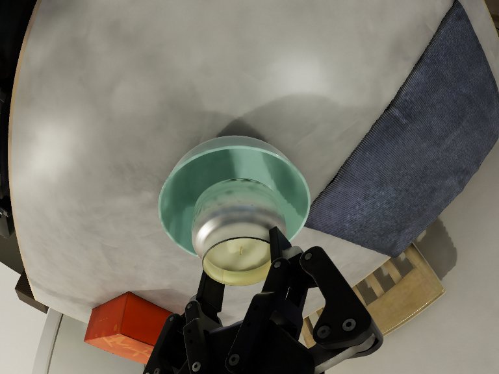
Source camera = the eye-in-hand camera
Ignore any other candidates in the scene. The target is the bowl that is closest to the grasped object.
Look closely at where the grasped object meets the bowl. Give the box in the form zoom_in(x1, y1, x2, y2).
zoom_in(70, 40, 380, 350)
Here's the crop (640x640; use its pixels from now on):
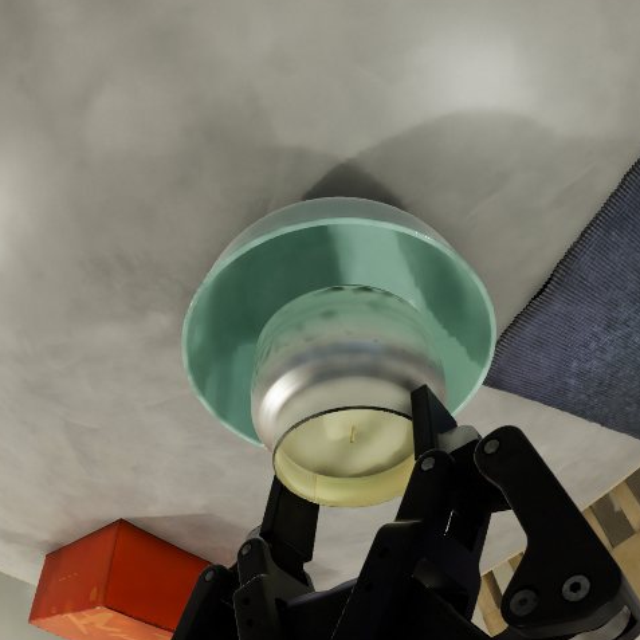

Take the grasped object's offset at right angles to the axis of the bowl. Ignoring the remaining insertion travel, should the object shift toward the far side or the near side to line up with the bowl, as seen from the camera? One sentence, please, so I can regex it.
It should shift toward the far side.

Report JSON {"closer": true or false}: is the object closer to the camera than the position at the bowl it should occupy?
{"closer": true}

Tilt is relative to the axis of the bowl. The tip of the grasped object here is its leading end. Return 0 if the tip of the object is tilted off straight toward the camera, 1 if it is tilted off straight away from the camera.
1

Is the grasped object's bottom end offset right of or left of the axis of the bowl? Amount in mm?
2 mm right

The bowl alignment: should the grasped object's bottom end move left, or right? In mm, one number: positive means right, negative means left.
-2

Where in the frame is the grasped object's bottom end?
x=345, y=358

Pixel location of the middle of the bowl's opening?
x=341, y=365

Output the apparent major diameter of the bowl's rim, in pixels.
304

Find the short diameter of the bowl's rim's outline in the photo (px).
231

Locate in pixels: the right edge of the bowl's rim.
x=490, y=348

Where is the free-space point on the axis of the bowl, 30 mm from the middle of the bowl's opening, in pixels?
x=346, y=412

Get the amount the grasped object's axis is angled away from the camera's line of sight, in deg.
40

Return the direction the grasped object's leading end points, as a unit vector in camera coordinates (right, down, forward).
[-0.09, -0.54, 0.83]

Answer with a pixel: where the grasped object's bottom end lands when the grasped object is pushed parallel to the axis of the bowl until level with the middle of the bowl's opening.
x=344, y=351

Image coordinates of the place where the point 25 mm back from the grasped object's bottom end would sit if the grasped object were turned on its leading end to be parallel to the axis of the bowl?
x=349, y=398
